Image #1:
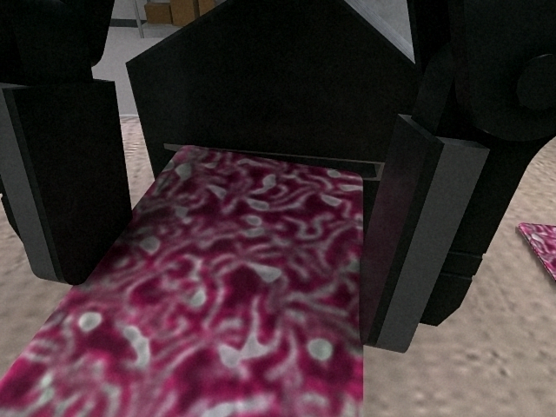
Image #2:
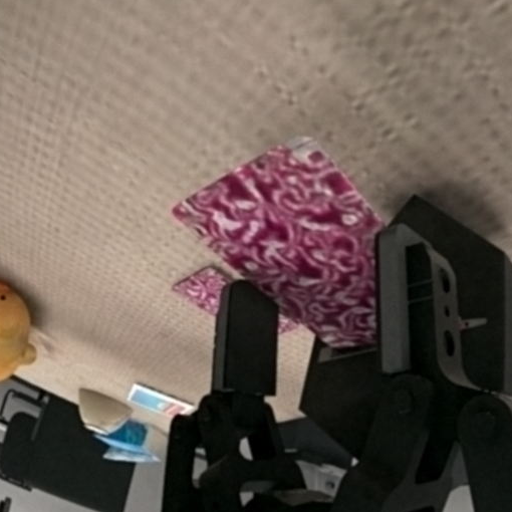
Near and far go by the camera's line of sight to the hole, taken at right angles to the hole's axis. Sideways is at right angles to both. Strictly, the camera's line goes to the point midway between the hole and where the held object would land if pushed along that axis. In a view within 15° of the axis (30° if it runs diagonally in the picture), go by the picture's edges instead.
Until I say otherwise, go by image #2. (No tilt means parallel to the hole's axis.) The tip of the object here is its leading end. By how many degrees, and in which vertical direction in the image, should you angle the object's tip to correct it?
4.6° up
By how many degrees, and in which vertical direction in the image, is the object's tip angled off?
4.6° down
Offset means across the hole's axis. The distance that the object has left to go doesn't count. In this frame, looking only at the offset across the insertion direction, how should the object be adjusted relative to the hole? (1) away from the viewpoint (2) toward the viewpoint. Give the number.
1
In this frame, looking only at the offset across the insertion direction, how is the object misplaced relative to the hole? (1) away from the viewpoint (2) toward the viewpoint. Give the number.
2
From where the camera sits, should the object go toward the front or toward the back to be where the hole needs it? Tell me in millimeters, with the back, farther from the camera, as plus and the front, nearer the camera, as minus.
+4 mm
